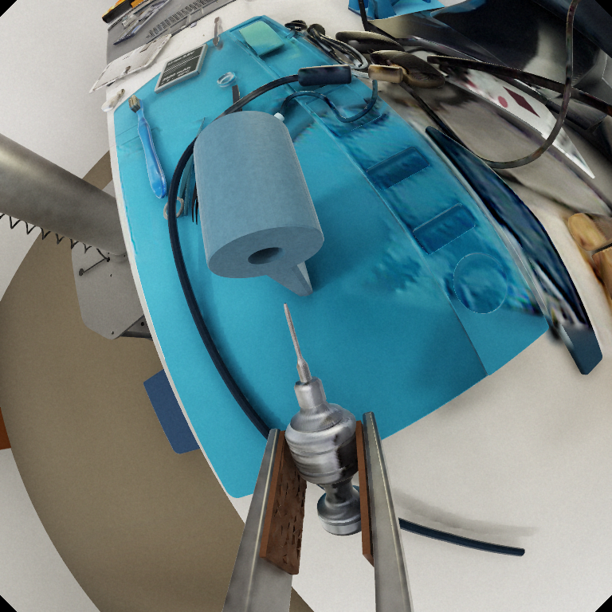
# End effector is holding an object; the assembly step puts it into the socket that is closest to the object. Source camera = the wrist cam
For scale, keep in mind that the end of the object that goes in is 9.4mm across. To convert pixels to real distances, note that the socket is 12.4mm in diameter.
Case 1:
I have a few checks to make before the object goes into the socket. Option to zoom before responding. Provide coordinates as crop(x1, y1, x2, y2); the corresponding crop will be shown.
crop(210, 210, 420, 420)
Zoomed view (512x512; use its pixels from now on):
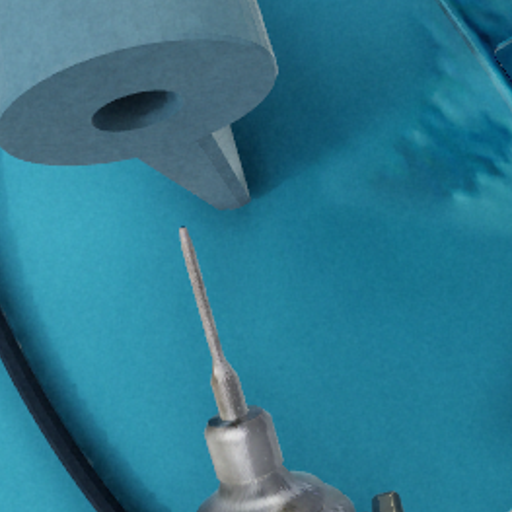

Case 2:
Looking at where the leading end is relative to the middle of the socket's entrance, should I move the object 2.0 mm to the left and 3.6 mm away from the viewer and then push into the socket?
Not yet. That move goes the wrong way. Swing the object's back end 14° toward the viewer, pivoting on its leading end. Shift the object 2.0 mm to the left and 3.6 mm toward the viewer. Then guide it straight in.

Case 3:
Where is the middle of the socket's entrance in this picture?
[137, 111]

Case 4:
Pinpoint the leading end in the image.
[181, 225]

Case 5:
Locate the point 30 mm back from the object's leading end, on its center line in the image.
[241, 440]

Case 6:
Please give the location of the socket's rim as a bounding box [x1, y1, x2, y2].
[91, 90, 184, 131]

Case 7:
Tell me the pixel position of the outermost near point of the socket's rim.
[132, 93]

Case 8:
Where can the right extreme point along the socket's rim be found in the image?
[184, 100]

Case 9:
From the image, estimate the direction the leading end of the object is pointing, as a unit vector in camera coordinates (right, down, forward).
[-0.26, -0.96, -0.06]

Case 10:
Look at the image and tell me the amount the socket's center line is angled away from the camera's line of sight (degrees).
68°

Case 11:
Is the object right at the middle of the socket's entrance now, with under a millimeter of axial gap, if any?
No

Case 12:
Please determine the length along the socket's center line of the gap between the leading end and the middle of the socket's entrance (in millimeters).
15.3 mm

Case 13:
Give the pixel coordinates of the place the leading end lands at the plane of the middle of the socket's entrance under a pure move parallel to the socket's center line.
[154, 118]

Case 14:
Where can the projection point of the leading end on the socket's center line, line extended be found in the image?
[165, 223]

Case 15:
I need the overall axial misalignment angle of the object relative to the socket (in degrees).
14°
